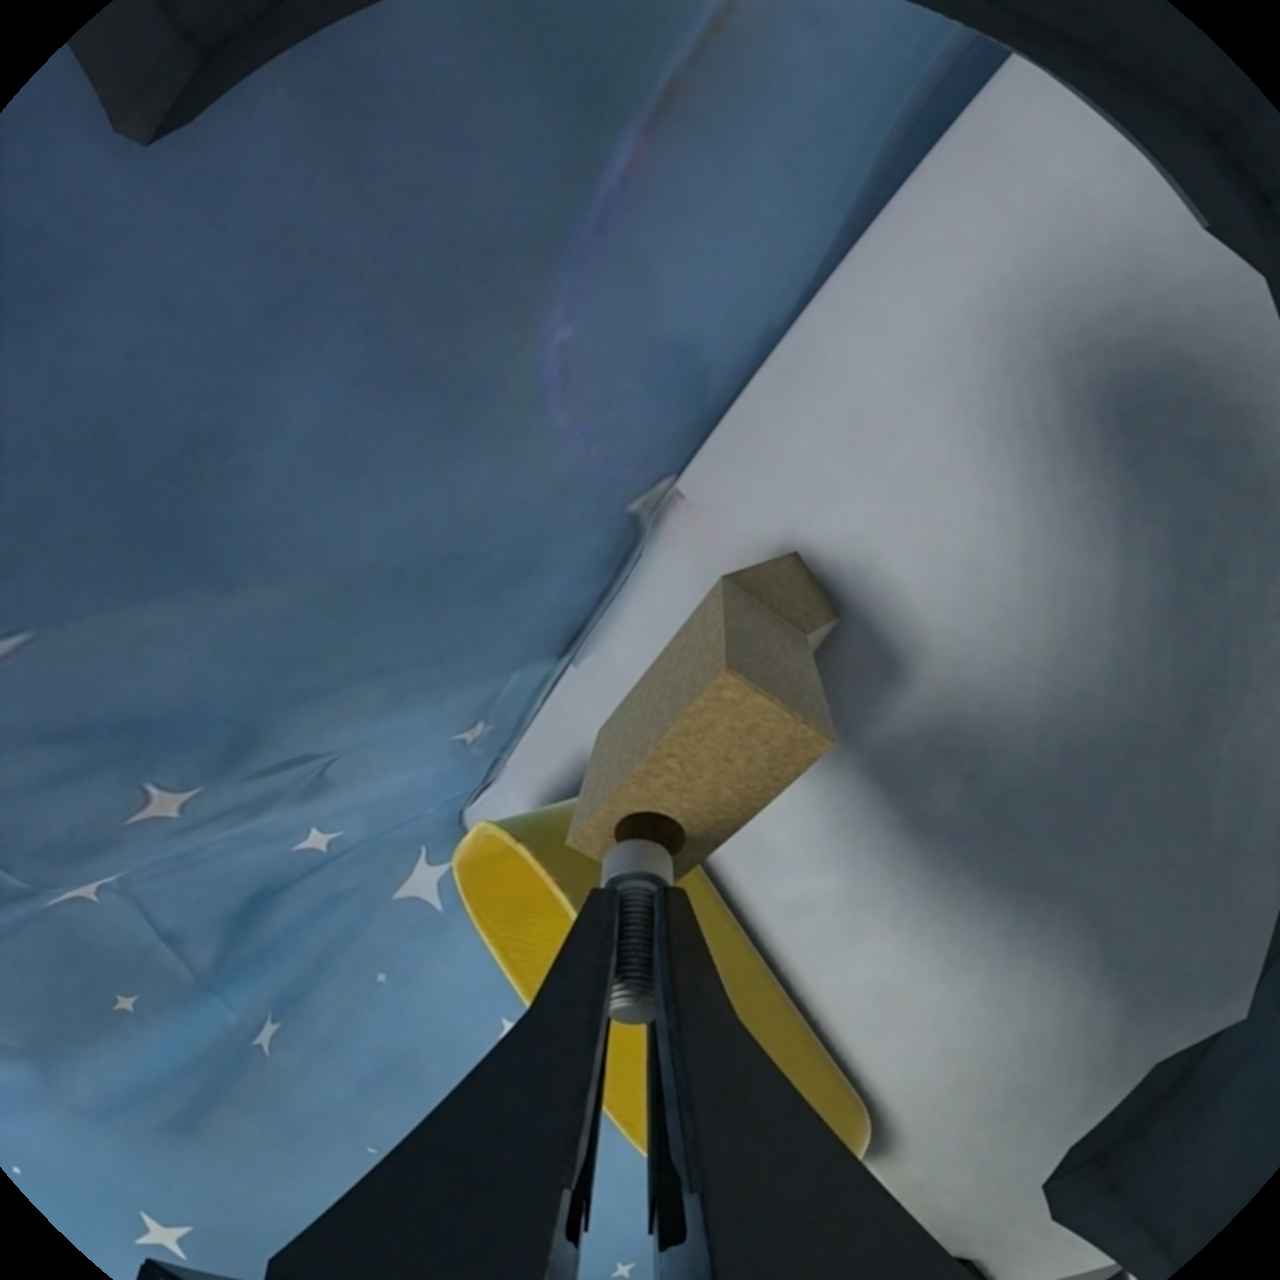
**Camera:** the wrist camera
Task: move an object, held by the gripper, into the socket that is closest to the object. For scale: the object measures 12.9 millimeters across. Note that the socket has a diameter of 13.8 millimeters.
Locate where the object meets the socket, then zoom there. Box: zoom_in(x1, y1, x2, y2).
zoom_in(480, 790, 800, 1110)
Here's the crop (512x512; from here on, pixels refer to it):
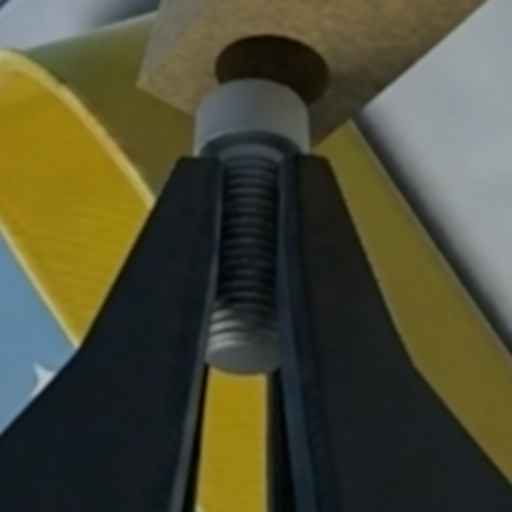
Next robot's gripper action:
Tilt the object's back end 5 degrees to the left, pivoting on its leading end. Move the object 1.6 mm to the right and 3.0 mm nearer to the camera. Then push it straight in.
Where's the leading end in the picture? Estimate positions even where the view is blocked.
(252, 112)
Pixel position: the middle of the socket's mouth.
(271, 74)
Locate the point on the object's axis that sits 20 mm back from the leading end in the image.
(247, 253)
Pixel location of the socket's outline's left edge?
(214, 66)
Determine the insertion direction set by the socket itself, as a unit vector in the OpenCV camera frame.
[0.11, -0.45, 0.88]
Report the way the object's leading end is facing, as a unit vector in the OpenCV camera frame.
[0.02, -0.46, 0.89]
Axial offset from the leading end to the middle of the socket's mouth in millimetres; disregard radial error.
3.8 mm
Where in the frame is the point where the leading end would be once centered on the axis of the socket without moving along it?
(268, 98)
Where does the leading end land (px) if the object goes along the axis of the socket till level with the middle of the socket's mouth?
(256, 89)
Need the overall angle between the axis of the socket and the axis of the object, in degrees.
5 degrees
